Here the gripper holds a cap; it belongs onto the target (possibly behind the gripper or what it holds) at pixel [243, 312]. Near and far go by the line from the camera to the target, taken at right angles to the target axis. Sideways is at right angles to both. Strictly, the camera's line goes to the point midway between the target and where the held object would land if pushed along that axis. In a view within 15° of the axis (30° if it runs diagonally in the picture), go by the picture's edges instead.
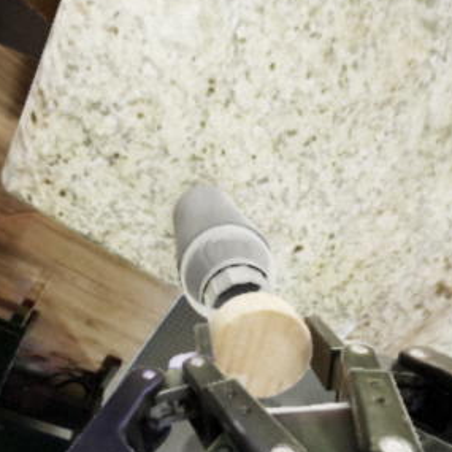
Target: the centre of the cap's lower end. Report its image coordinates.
(252, 336)
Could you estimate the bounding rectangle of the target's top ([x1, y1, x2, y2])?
[207, 279, 278, 342]
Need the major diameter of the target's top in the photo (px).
73
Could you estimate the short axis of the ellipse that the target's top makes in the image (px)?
61
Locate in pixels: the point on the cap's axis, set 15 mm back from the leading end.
(258, 348)
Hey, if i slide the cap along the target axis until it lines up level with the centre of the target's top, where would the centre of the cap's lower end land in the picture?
(243, 313)
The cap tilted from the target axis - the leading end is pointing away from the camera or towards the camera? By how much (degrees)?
9° away
